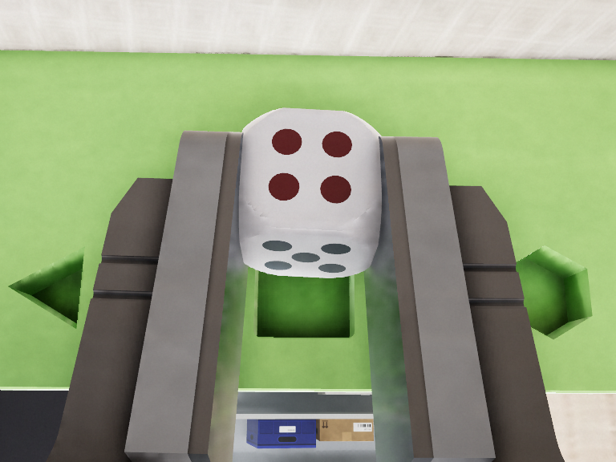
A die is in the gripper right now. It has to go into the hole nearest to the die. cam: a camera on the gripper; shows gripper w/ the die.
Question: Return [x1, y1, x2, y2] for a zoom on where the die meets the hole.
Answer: [200, 40, 480, 320]
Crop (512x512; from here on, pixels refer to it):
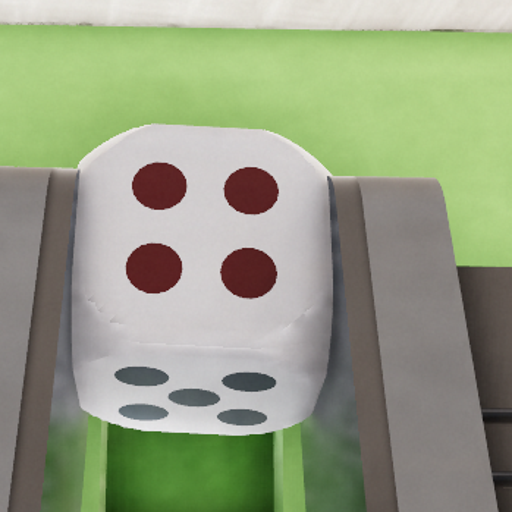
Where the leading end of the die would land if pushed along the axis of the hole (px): (191, 405)
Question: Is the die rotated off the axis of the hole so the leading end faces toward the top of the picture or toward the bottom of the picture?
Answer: Down
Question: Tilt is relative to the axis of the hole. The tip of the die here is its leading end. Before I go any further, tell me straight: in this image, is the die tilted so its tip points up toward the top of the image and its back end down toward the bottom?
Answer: No
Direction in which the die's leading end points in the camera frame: [-0.03, 0.38, 0.92]
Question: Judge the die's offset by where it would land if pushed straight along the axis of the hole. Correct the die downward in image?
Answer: Yes
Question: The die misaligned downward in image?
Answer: No
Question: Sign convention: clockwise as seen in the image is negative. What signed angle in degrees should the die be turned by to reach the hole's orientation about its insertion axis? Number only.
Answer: 2
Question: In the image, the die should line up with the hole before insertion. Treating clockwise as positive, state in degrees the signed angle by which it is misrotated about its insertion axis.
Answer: +2°
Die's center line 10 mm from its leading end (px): (200, 276)
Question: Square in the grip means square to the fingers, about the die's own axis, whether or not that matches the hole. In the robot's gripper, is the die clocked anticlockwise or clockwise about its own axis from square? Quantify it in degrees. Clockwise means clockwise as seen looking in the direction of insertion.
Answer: 2 deg clockwise
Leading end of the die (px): (196, 336)
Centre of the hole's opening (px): (191, 455)
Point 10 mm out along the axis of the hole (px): (193, 436)
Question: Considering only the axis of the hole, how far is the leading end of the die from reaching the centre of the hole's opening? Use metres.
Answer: Can't tell exactly when looking along the axis: probably 0.0220 to 0.0340 m. A side view would help.
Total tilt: 8 deg
